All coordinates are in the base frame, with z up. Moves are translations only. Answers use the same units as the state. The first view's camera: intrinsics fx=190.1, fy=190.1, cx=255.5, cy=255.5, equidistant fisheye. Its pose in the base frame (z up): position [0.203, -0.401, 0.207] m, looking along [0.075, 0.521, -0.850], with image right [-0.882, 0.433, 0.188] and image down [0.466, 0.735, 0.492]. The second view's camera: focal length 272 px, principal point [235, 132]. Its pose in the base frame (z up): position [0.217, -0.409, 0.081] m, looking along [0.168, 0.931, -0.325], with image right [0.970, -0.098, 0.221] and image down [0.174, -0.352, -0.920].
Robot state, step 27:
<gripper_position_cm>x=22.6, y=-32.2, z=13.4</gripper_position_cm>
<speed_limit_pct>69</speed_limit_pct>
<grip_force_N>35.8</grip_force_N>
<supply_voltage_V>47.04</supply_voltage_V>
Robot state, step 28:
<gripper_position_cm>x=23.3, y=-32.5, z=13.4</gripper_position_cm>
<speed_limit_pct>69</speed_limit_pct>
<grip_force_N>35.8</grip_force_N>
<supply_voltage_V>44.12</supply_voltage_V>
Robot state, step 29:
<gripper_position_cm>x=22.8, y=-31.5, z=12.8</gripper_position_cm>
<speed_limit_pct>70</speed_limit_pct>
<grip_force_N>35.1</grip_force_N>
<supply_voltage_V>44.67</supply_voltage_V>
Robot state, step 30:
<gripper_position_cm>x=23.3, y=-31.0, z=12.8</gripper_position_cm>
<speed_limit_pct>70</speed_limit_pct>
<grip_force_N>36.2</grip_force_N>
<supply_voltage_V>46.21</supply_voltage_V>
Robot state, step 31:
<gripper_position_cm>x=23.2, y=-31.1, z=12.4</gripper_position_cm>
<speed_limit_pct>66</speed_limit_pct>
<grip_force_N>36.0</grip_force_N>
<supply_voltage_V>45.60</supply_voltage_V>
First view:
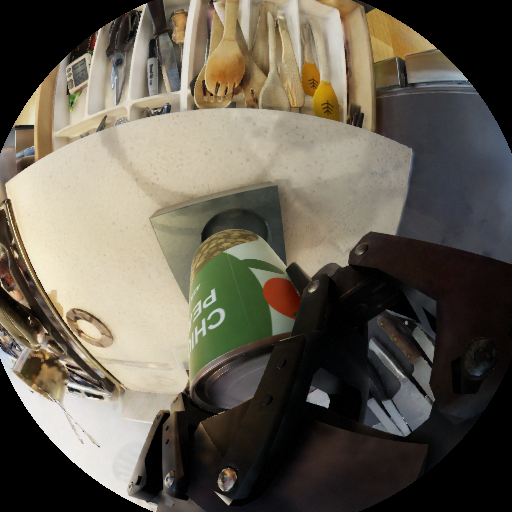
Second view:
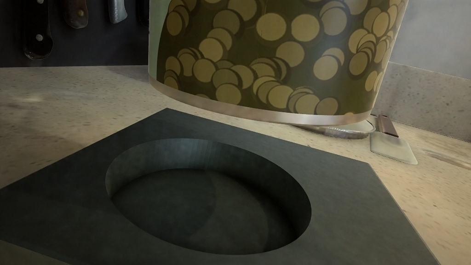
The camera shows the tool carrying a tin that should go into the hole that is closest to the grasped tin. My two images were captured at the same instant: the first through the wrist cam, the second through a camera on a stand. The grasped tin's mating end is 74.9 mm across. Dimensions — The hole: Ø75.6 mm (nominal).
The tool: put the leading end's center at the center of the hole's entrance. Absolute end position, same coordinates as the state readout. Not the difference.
x=22.3, y=-31.4, z=8.7

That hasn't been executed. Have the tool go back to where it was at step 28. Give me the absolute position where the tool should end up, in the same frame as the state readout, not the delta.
x=23.3, y=-32.5, z=13.4
